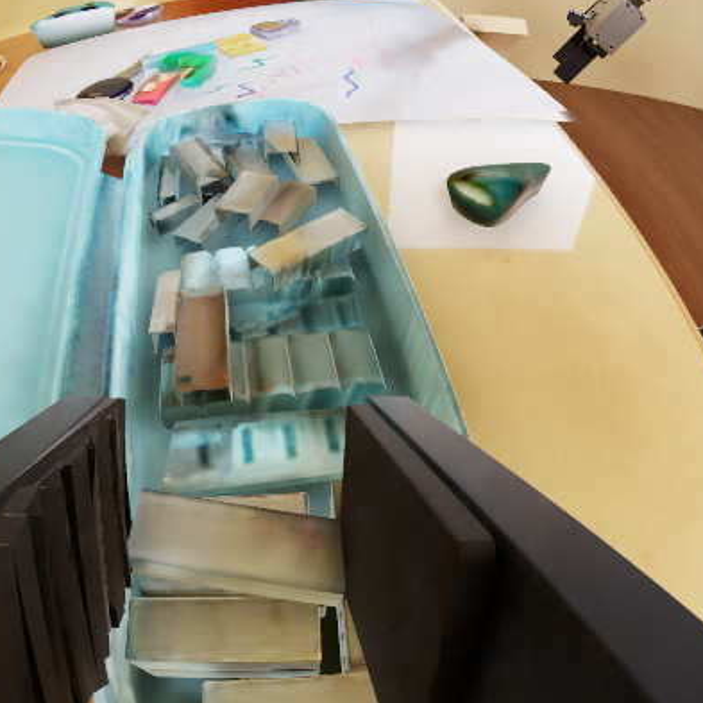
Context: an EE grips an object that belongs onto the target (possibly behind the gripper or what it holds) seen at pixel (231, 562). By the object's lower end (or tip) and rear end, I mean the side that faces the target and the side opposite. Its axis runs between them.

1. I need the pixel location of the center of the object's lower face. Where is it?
(238, 555)
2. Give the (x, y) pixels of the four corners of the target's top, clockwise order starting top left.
(142, 533), (326, 527), (329, 591), (136, 595)
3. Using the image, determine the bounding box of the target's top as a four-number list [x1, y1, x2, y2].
[136, 527, 329, 595]
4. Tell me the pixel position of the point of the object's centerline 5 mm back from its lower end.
(238, 543)
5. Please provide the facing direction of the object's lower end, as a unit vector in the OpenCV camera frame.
[0.00, 0.56, 0.83]
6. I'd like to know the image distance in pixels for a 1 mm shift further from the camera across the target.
5.4
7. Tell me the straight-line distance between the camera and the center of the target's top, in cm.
9.9 cm
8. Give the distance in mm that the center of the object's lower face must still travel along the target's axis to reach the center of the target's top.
8.0 mm
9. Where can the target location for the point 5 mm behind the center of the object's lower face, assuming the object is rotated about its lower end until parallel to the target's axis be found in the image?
(234, 544)
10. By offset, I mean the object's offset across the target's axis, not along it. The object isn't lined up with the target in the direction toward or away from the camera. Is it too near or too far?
Too near
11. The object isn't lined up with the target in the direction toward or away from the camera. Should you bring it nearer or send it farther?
Farther
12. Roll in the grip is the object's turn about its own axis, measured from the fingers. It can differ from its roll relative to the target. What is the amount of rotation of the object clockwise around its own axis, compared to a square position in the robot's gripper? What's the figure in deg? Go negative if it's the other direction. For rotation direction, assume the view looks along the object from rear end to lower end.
+10
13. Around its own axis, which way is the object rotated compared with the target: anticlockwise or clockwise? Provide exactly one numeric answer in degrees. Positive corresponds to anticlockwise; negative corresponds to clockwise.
-9
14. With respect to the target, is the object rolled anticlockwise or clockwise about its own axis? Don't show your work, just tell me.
Clockwise
